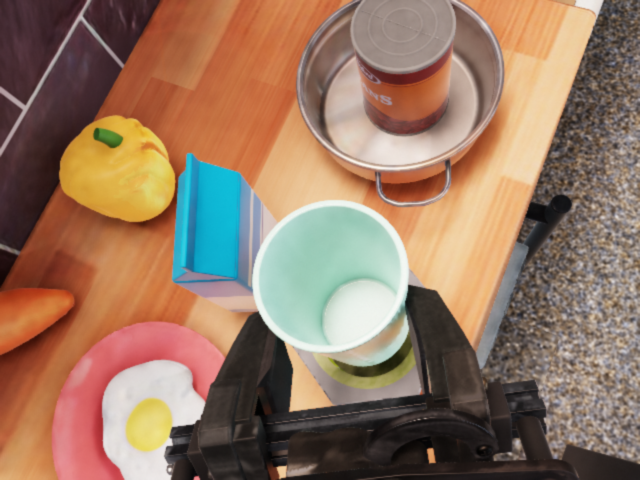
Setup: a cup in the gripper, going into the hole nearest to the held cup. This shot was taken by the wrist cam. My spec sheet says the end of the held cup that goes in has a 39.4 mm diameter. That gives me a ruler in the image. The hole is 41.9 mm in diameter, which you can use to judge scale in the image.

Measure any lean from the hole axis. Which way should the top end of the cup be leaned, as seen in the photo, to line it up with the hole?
Right

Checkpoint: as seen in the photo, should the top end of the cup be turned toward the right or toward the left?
right

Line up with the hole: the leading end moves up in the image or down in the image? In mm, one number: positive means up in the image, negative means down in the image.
-0.7

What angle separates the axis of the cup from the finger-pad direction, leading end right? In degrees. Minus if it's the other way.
3

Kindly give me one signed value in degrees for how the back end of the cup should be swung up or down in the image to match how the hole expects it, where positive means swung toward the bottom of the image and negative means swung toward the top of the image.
+4°

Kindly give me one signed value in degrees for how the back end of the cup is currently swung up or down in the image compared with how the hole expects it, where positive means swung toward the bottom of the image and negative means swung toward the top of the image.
-4°

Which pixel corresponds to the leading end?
(363, 320)

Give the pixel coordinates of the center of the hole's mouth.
(366, 327)

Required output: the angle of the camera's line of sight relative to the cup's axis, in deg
15

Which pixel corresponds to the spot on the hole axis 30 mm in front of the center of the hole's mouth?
(359, 316)

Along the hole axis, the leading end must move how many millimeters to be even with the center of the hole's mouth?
Hard to tell when looking along the axis: probably 0 to 20 mm. A look from the side would help.

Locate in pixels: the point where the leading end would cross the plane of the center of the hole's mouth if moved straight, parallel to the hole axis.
(367, 325)
